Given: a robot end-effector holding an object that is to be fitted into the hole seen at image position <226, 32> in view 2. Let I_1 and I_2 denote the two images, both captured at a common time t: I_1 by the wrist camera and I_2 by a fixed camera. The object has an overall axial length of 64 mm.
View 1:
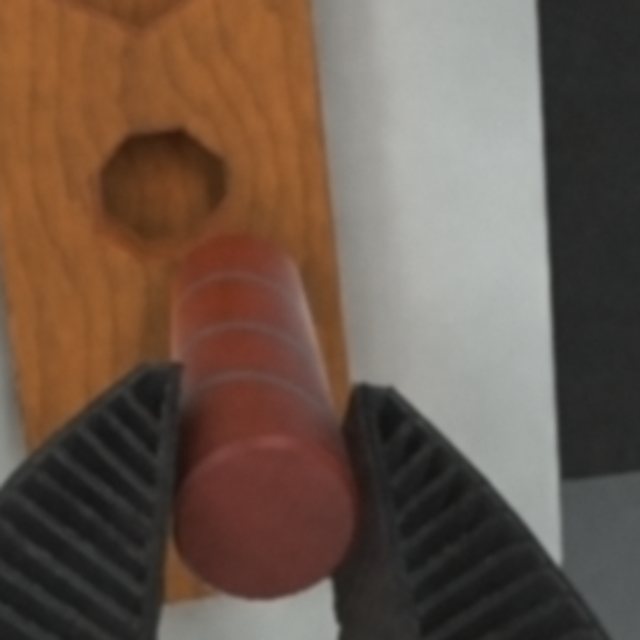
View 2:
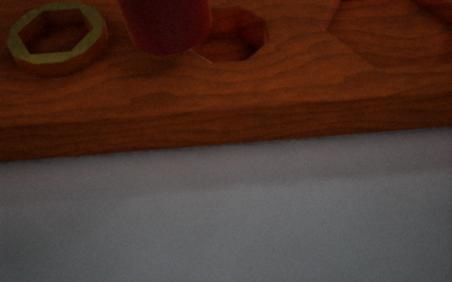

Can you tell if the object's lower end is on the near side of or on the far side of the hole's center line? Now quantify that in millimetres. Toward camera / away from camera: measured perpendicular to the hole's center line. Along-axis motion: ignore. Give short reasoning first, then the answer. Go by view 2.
View 2: leading end at (172, 29), hole at (226, 32)
View 1: leading end at (236, 291), hole at (162, 196)
Let g be the gap along the axis, d the offset away from view 2's camera, and s the offset to the right in view 2
s ≈ -16.5 mm
In view 2 it looks 1.6 mm out along the axis: 0.77 g + 0.64 d + 0.05 s = 1.6
In view 1 it looks 14.5 mm across the axis (right is positive): -0.98 d - 0.2 s = 14.5
Solving: g = 12.6 mm, d = -11.4 mm
Final answer: near side, 11.4 mm

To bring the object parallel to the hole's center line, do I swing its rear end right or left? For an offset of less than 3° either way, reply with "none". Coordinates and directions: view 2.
right
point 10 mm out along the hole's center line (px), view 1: (162, 211)
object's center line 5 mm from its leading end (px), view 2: (168, 15)
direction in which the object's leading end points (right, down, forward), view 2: [0.13, 0.59, 0.80]
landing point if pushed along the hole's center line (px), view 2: (177, 61)
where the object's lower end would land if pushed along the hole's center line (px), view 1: (232, 268)
